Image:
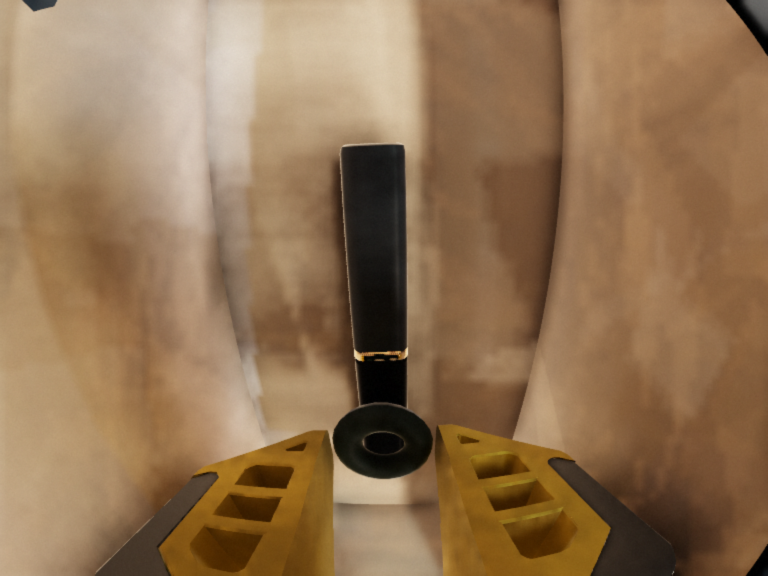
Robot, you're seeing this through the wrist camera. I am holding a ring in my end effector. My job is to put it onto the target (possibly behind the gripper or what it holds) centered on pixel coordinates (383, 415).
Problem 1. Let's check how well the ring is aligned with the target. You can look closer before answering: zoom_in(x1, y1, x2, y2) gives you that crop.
zoom_in(260, 280, 460, 480)
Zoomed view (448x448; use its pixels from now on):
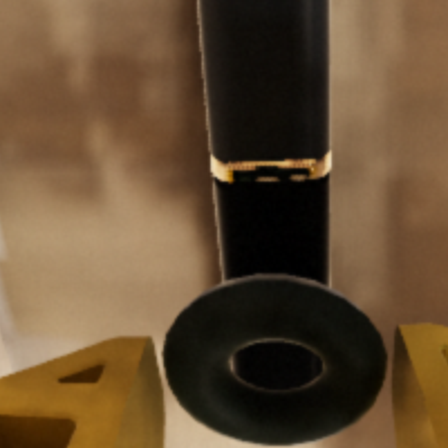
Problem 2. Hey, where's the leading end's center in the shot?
x=275, y=348
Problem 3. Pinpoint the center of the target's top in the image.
x=277, y=303
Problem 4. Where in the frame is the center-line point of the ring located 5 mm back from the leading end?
x=276, y=377
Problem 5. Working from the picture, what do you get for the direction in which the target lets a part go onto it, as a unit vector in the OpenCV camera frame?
[-0.02, -0.39, 0.92]
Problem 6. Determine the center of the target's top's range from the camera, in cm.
10.7 cm
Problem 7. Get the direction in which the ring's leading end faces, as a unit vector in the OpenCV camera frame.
[-0.02, -0.36, 0.93]
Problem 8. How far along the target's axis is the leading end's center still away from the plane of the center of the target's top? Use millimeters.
11 mm
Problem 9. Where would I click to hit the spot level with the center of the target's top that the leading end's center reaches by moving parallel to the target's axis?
x=274, y=286
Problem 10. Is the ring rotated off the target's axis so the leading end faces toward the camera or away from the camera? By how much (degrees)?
Away, 1.8°
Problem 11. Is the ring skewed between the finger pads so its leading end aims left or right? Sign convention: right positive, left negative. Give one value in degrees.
0.2
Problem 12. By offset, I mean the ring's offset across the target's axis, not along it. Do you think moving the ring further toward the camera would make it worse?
Yes
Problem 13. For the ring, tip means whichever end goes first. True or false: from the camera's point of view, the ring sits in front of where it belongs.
True
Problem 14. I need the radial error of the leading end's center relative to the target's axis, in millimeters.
3 mm
